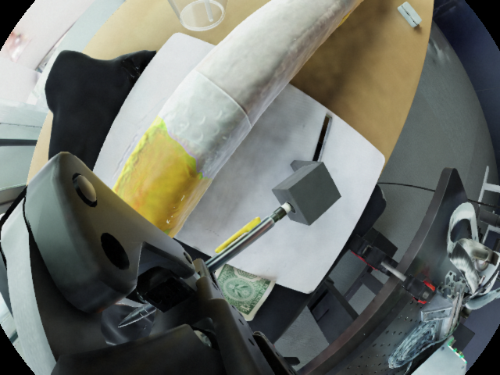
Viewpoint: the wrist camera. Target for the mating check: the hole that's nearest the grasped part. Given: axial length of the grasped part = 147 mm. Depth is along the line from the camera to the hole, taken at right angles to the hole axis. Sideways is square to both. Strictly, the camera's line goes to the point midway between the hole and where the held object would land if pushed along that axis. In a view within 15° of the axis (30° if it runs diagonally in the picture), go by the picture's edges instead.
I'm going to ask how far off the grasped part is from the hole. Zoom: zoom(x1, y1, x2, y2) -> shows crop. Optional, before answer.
zoom(240, 160, 340, 260)
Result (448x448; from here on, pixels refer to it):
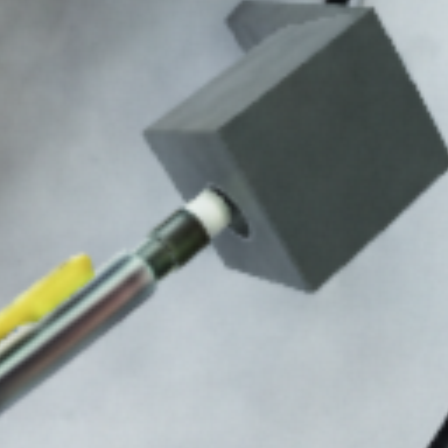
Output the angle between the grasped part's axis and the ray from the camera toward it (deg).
66
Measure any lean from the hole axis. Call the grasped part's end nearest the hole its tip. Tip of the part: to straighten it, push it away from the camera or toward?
Toward
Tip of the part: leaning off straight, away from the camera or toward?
Away
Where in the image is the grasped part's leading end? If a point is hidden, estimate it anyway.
(218, 205)
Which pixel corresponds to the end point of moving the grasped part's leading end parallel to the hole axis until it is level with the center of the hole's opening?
(227, 198)
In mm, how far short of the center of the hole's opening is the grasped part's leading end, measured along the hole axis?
2 mm
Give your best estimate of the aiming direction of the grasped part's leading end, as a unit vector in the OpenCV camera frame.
[0.77, -0.55, 0.32]
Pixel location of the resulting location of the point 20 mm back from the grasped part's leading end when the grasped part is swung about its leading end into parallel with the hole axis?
(117, 284)
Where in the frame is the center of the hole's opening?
(229, 212)
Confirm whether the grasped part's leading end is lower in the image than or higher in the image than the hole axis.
higher
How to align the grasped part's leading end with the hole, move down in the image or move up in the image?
down
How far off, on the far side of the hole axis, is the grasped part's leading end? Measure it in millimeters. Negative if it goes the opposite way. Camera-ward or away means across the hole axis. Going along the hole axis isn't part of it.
-4
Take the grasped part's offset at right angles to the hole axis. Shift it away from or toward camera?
Away
